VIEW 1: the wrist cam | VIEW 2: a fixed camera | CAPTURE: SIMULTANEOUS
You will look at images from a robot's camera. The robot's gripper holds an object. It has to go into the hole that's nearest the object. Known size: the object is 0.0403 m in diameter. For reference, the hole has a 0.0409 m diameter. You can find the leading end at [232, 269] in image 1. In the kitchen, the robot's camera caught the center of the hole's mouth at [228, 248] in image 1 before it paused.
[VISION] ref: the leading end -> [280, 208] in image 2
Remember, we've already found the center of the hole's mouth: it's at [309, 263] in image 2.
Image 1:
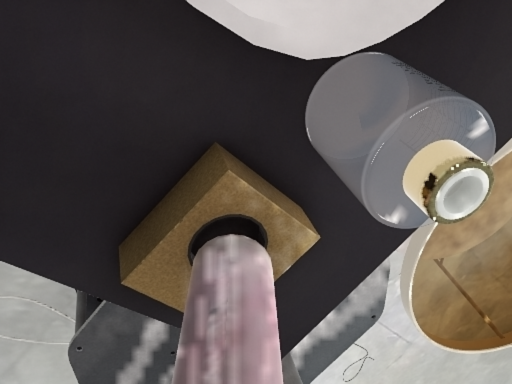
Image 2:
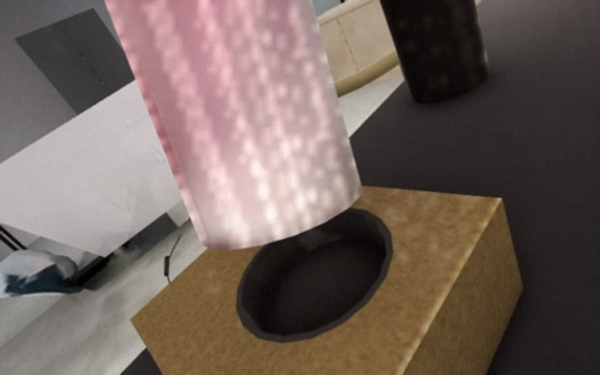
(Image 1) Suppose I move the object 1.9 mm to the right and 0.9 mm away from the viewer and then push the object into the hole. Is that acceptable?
No. Swing the object's tail end 11.9 degrees to the right and 12.3 degrees away from the viewer, pivoting on its leading end. Then make that move, and push it straight in.
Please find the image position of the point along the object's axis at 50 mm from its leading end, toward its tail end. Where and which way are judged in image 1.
[229, 336]
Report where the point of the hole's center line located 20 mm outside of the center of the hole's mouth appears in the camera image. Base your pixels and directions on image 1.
[237, 272]
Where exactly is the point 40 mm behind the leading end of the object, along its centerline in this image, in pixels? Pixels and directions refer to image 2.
[225, 40]
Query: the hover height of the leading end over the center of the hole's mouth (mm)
17.4 mm
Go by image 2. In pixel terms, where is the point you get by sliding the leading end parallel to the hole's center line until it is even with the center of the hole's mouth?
[311, 257]
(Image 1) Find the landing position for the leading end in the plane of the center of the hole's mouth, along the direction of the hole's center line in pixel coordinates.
[224, 248]
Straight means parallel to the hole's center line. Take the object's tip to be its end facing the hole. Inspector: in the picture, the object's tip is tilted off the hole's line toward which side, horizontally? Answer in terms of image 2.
Left
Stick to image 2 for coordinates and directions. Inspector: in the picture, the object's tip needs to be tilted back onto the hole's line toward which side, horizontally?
Right
